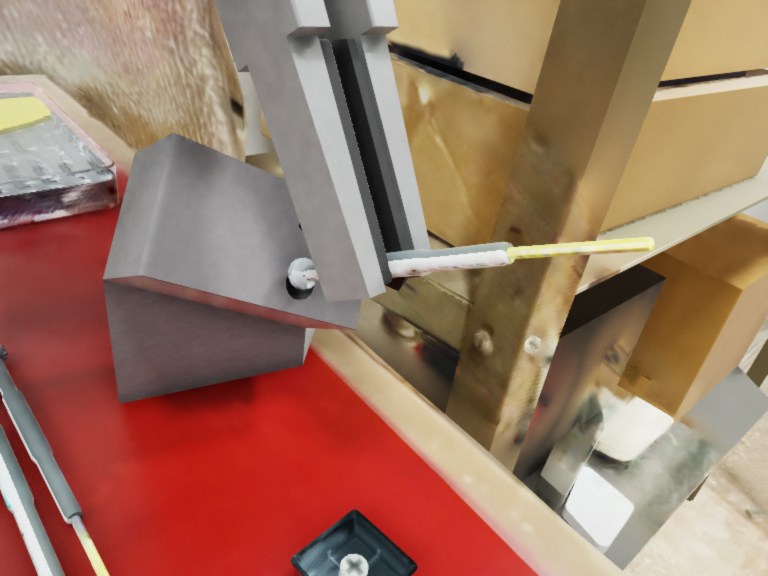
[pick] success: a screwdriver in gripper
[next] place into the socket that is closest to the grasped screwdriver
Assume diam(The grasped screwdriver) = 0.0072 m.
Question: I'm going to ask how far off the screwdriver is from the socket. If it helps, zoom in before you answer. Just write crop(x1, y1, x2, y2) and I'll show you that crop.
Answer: crop(240, 240, 340, 340)
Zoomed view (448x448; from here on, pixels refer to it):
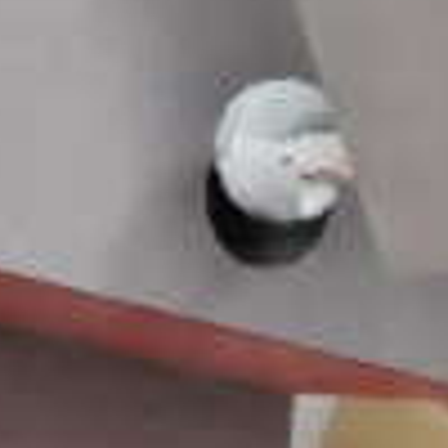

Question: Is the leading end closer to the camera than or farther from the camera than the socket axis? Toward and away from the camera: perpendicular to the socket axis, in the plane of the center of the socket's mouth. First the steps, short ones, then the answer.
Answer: Leading end at [270, 152], socket at [268, 195]
Gap along the axis ≈ 2.7 mm
Pushed straight in, it lands at [240, 154]
Its miss has a component of 25.1 px closer to the camera
Scale that way ≈ 16.32 px/mm
Offset = 25.1 / 16.32 = 1.5 mm
So: Closer
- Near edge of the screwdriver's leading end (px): [210, 155]
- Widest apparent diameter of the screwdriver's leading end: 139 px
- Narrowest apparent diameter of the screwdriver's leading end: 115 px
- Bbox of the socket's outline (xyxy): [205, 120, 330, 270]
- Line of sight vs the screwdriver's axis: 34 deg
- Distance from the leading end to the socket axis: 2.7 mm
